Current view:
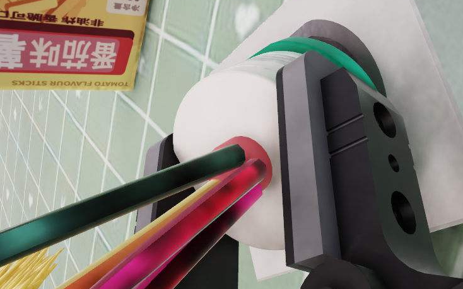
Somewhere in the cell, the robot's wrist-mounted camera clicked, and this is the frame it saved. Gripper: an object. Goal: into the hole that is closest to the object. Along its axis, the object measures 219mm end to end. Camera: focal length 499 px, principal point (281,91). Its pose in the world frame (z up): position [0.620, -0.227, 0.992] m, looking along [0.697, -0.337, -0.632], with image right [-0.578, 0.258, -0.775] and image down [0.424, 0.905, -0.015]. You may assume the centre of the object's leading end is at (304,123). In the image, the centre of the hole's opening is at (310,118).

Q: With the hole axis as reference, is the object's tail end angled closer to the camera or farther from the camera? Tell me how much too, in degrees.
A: Closer, 19°
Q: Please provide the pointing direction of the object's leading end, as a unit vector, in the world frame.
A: [0.18, -0.40, -0.90]
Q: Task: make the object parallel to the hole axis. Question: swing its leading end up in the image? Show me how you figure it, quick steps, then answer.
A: Leading end at (304,123)
50 mm back along its center line: (158,227)
If it were straight, that would be at (90,130)
The difference has a component of 92.6 px down in the image
At about 6.11 px/mm, that's 92.6 / 6.11 = 15.2 mm
Its tail end leans asin(15.2 / 50) = 18° that way, so its leading end points up in the image
Answer: No
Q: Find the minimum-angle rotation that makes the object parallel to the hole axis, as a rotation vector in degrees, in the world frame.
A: [24, 11, 0]
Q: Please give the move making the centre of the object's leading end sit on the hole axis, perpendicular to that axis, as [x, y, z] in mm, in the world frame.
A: [6.5, -3.9, 0.0]
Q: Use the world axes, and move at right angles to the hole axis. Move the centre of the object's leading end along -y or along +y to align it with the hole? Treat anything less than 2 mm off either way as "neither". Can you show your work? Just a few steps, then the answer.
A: Move down in the image ≈ -1.3 mm, along [0.37, 0.93, 0.00]
Move farther from the camera ≈ 7.4 mm, along [0.93, -0.37, 0.00]
y: -1.3 × 0.93 + 7.4 × -0.37 = -3.9 mm
Answer: -y
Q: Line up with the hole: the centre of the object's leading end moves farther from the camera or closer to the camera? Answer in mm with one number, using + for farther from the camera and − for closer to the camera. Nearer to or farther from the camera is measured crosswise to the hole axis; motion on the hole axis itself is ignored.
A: 7.4
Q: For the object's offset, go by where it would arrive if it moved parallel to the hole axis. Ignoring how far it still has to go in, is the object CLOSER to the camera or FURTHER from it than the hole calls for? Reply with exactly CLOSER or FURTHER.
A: CLOSER
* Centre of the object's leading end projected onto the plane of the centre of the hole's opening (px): (330,122)
